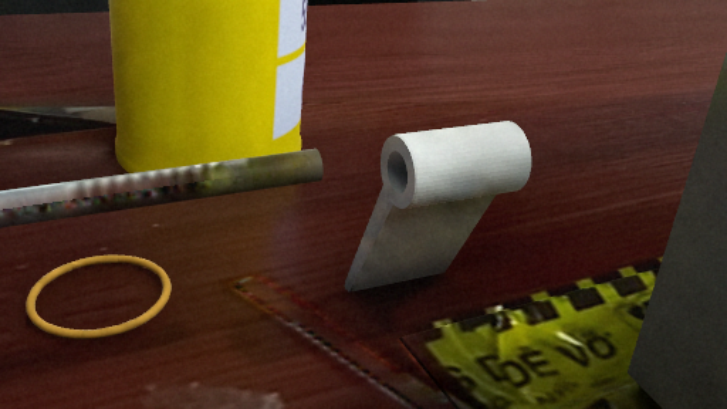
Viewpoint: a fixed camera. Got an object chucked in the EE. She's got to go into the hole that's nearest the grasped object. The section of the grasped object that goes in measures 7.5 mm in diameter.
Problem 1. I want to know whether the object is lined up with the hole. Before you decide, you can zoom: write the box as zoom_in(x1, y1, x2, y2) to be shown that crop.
zoom_in(160, 60, 420, 320)
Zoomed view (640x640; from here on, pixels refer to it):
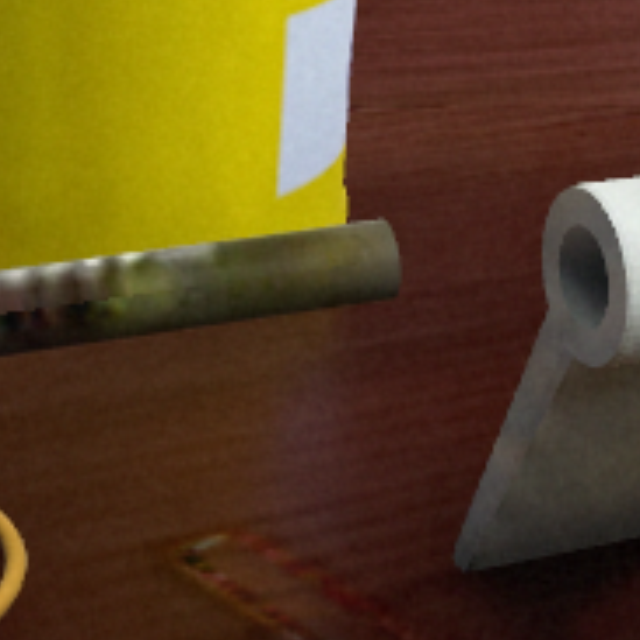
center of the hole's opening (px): (583, 277)
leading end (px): (387, 259)
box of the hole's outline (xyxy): [558, 224, 609, 330]
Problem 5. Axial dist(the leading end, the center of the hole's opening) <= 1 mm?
no
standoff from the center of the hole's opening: 15.8 mm
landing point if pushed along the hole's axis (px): (541, 238)
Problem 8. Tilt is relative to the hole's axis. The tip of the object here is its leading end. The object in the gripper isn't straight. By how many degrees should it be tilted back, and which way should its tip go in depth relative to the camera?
5°, tip away from the camera
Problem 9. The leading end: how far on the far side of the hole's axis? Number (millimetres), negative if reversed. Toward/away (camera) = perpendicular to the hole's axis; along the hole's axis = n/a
7.5
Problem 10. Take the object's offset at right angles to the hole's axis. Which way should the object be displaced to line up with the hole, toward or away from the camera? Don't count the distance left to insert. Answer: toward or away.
toward
